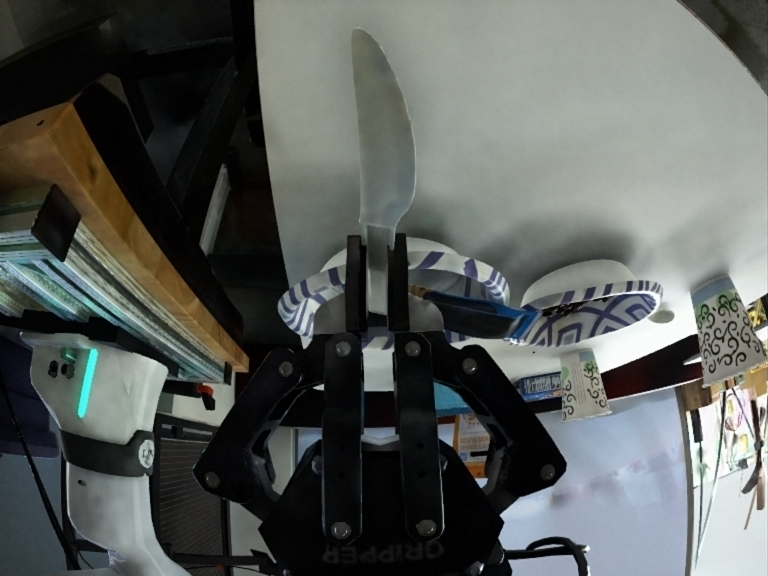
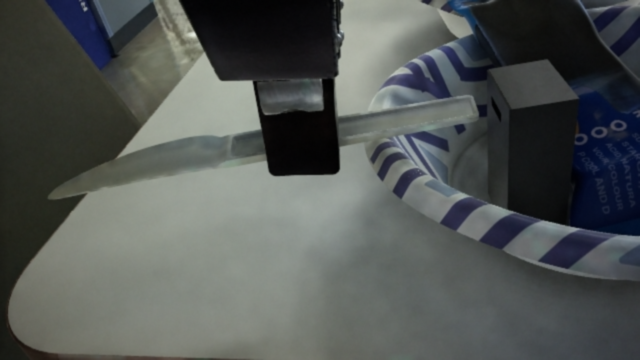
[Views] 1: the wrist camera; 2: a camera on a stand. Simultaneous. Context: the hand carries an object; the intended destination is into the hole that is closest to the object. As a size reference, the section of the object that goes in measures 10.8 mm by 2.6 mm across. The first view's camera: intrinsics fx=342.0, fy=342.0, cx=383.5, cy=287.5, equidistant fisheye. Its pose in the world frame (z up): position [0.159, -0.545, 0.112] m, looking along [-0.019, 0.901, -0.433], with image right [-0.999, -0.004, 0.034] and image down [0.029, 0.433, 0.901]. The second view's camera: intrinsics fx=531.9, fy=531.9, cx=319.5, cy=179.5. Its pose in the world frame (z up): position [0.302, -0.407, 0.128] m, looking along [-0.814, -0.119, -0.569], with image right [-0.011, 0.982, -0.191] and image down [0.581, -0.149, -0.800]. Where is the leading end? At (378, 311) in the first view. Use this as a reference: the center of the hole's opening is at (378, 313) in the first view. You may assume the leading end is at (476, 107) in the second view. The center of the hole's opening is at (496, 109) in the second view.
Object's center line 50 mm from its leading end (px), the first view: (378, 261)
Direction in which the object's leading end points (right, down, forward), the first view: [-0.01, 0.46, 0.89]
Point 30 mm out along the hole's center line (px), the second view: (396, 125)
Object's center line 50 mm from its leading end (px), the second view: (314, 138)
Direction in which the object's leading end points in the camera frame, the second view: [0.97, -0.17, -0.15]
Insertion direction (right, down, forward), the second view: [0.98, -0.15, -0.12]
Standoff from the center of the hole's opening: 0.0059 m
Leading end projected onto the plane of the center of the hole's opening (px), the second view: (496, 104)
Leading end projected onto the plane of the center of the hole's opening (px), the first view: (378, 315)

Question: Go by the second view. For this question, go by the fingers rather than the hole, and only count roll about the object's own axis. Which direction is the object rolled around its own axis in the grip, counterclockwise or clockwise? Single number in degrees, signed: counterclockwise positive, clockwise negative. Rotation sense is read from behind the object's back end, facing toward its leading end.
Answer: -12

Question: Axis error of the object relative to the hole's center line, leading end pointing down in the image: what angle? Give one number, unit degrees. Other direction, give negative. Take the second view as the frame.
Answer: -1

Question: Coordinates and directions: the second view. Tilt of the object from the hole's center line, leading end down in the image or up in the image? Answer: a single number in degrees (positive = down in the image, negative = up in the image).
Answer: -1

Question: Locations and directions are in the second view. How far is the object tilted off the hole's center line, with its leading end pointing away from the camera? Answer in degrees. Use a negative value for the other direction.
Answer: -1

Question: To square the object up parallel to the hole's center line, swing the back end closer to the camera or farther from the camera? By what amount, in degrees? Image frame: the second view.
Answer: Closer, 1°

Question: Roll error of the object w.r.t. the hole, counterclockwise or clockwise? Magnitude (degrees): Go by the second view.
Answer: Clockwise, 12°

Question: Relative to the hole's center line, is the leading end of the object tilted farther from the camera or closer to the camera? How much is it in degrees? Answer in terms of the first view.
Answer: Closer, 2°

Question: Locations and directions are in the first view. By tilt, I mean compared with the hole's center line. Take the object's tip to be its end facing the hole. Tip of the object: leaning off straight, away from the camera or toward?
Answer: Toward

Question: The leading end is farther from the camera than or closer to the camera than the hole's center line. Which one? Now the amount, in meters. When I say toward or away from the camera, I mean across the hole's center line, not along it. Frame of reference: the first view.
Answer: Closer, 0.0016 m

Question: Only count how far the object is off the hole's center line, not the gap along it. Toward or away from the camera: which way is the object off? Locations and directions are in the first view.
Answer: Toward the camera
